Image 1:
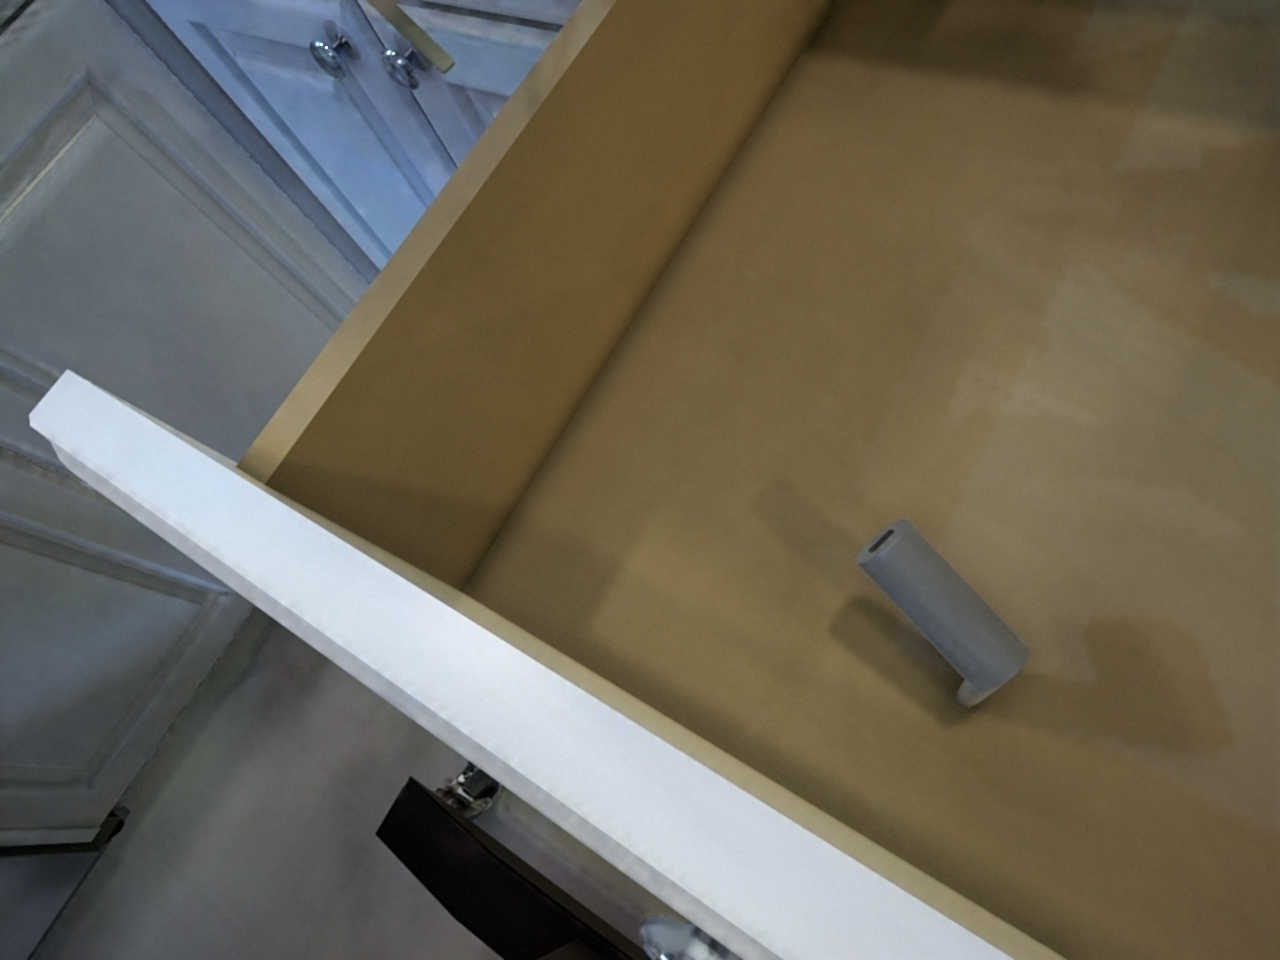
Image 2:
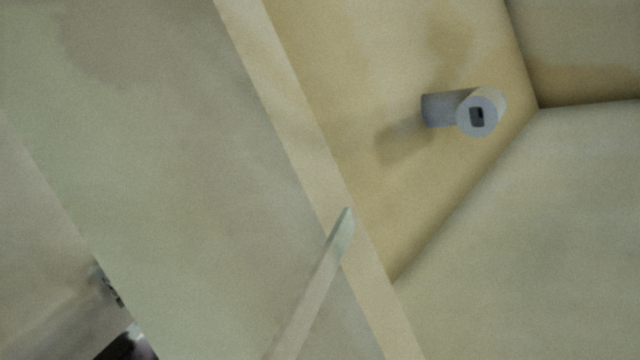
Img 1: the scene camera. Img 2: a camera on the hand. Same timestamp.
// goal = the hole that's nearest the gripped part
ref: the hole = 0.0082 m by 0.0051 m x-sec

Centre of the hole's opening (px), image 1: (881, 541)
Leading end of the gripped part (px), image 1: (449, 68)
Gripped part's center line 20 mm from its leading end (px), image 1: (392, 12)
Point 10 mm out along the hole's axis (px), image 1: (853, 511)
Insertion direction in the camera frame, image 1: [0.68, 0.73, -0.03]
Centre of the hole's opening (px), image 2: (476, 117)
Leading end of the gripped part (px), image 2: (349, 217)
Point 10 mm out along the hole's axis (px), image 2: (473, 120)
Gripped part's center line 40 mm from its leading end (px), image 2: (294, 312)
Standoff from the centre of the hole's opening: 164 mm
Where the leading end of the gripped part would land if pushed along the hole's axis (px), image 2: (465, 108)
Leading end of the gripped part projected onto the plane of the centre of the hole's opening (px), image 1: (886, 530)
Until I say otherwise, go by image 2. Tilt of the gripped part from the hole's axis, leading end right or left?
Left
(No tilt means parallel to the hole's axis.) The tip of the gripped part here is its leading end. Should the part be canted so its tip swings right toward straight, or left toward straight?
Right
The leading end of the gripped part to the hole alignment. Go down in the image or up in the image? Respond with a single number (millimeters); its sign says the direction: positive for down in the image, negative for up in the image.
3
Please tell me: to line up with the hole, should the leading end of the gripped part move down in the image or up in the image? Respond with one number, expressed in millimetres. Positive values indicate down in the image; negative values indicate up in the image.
3
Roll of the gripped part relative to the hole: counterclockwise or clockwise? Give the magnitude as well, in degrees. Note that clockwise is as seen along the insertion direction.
Counterclockwise, 1°
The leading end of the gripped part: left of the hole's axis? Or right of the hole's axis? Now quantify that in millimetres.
Left, 4 mm
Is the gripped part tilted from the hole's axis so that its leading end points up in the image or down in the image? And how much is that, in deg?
Up, 3°
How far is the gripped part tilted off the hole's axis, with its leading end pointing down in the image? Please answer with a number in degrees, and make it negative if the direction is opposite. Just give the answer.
-3
